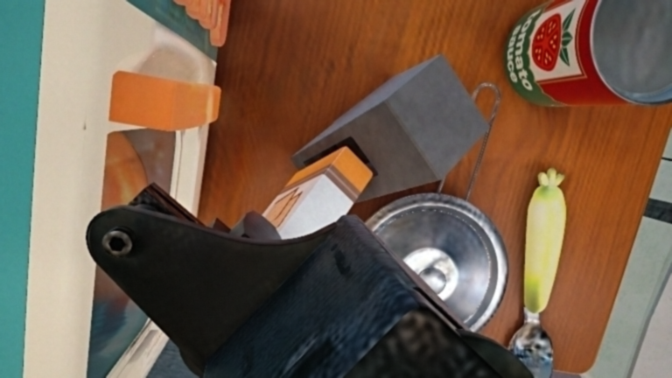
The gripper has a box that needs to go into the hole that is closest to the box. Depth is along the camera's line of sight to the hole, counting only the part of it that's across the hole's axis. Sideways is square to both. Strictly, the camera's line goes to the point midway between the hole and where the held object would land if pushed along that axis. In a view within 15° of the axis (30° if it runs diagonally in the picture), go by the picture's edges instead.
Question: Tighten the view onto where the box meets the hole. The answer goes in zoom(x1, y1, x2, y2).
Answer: zoom(210, 90, 430, 310)
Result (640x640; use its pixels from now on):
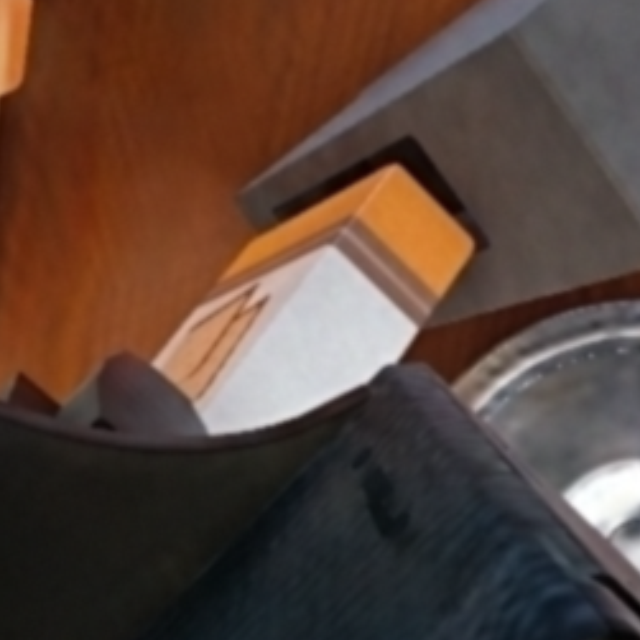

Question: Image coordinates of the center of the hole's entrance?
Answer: (370, 226)

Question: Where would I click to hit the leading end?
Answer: (357, 239)

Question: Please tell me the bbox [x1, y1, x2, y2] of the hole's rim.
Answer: [270, 132, 493, 301]

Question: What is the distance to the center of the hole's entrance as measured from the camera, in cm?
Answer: 20.2 cm

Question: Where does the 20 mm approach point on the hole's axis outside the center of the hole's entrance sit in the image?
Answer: (286, 299)

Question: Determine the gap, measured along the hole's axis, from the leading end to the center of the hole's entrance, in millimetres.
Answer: 6.5 mm

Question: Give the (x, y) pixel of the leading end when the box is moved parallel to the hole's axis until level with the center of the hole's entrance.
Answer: (384, 215)

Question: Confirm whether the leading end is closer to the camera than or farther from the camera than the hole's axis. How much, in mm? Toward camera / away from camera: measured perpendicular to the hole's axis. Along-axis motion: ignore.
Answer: closer, 5.6 mm

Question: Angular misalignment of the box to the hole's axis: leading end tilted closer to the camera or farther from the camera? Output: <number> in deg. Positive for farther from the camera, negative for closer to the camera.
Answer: 1.4

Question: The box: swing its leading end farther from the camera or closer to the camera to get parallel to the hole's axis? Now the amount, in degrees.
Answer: closer, 1.4°
